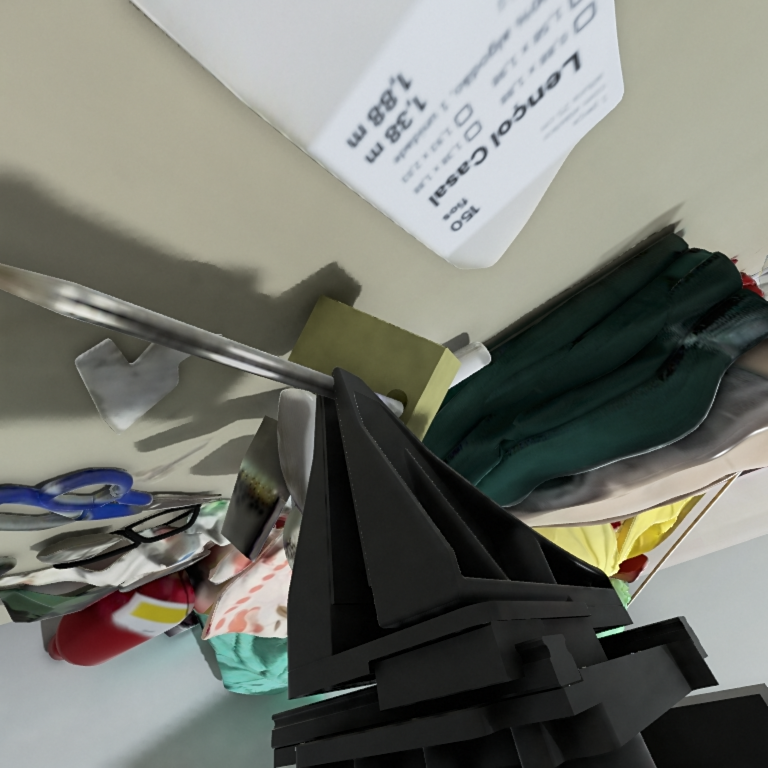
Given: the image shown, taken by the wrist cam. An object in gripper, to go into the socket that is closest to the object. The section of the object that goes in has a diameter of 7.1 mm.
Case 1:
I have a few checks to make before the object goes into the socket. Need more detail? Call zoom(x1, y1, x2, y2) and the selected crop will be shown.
zoom(340, 380, 440, 480)
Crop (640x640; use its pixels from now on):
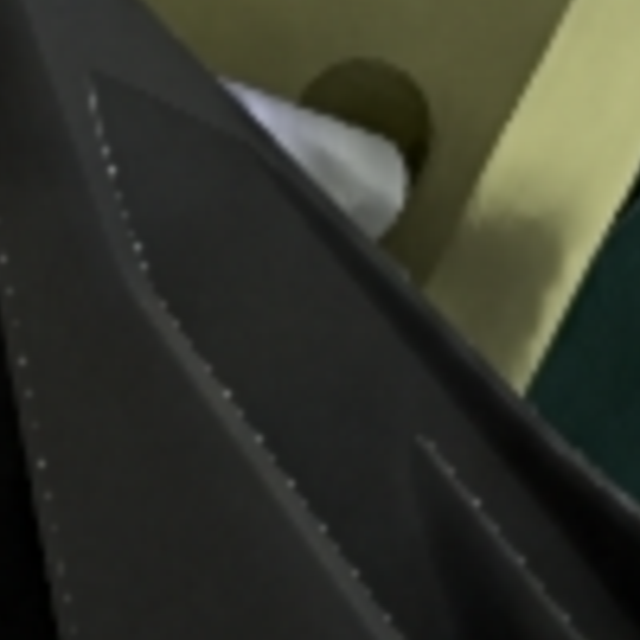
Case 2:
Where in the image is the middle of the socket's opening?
[358, 135]
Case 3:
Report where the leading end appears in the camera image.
[363, 189]
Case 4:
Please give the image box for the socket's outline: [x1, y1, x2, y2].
[286, 57, 433, 213]
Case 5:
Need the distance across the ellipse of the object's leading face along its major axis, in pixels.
113 px
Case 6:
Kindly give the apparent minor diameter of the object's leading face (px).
82 px
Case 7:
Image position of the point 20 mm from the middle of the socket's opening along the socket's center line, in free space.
[228, 82]
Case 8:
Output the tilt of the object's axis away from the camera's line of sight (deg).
43°
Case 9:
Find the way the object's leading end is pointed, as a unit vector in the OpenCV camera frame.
[0.67, 0.26, 0.70]
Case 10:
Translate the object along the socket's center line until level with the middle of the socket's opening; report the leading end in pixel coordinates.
[378, 195]
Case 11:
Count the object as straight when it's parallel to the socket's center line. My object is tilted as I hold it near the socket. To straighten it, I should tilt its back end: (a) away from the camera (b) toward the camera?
b
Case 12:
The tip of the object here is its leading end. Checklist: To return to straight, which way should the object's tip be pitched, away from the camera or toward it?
The tip should be pitched 19° away from the camera.
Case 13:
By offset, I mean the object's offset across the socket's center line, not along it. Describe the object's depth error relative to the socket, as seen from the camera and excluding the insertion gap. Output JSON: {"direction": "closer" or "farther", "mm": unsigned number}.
{"direction": "closer", "mm": 2.8}
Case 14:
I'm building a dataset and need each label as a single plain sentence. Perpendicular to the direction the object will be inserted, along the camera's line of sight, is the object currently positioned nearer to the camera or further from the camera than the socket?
It is positioned nearer to the camera.
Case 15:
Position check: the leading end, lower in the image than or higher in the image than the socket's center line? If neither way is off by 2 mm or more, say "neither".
lower
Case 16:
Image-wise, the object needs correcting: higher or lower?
Higher
